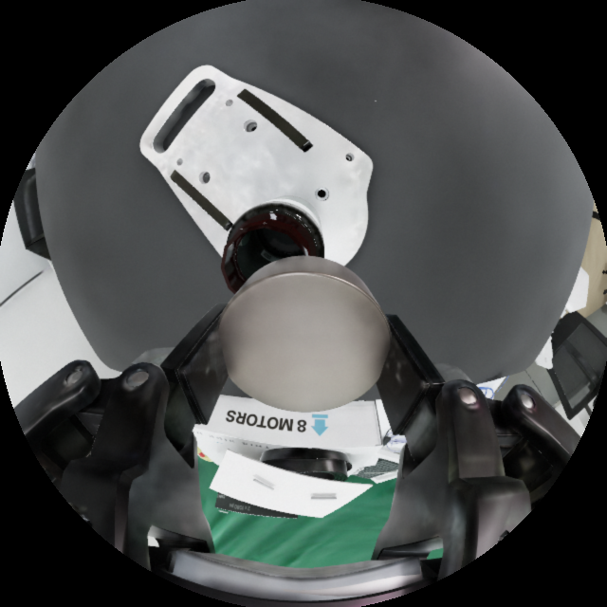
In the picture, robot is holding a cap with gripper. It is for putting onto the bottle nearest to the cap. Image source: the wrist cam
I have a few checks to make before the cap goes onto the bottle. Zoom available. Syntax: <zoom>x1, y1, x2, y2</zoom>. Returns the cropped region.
<zoom>170, 210, 460, 500</zoom>
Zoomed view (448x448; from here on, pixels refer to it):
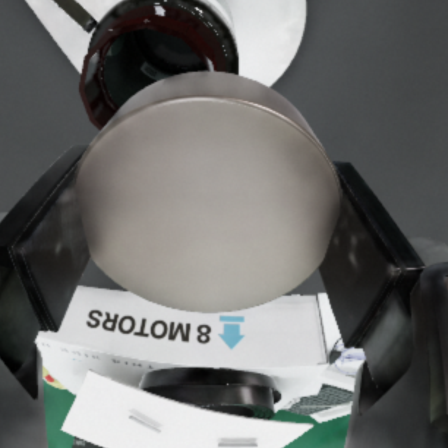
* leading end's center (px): (208, 183)
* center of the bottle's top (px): (146, 94)
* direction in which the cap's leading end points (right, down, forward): [0.04, -0.43, 0.90]
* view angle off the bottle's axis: 26.4°
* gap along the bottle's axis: 0.0368 m
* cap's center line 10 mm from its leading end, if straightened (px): (206, 212)
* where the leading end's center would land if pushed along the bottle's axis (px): (212, 114)
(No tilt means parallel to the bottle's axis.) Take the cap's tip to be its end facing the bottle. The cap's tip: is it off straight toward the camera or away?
Away, by 6.2°.
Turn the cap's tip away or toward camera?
toward
